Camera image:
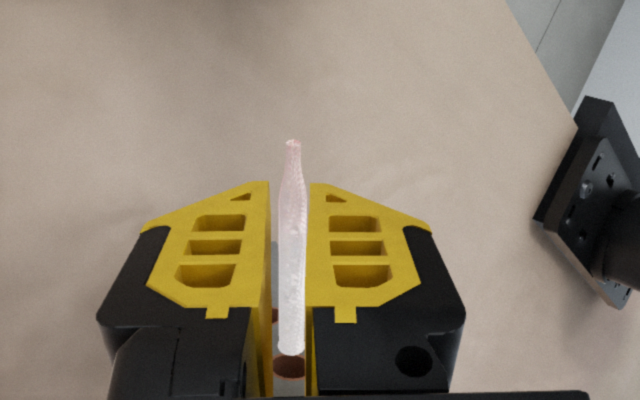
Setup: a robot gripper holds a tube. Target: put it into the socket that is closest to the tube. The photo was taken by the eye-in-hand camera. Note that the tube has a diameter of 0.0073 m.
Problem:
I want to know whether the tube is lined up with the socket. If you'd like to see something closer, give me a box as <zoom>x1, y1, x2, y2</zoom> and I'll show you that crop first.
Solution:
<zoom>190, 210, 380, 400</zoom>
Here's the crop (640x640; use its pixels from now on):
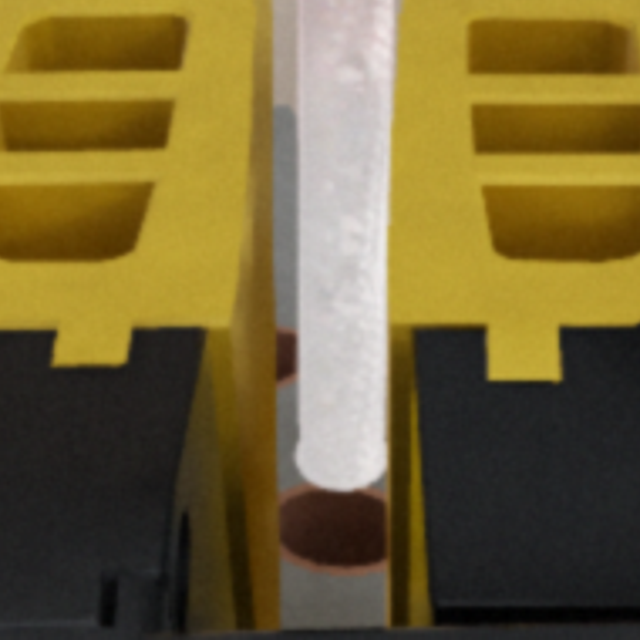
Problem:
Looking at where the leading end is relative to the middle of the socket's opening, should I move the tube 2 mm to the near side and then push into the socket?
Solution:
No. Swing the tube's back end 4 degrees right and 11 degrees to the far side, pivoting on its leading end. Then make that move, and push it straight in.
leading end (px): (341, 458)
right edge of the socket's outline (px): (408, 533)
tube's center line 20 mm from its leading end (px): (344, 263)
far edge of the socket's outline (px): (343, 488)
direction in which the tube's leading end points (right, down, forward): [-0.03, 0.84, 0.54]
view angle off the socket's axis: 56 degrees
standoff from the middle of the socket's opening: 5 mm
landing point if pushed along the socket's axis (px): (336, 512)
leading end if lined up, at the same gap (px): (345, 472)
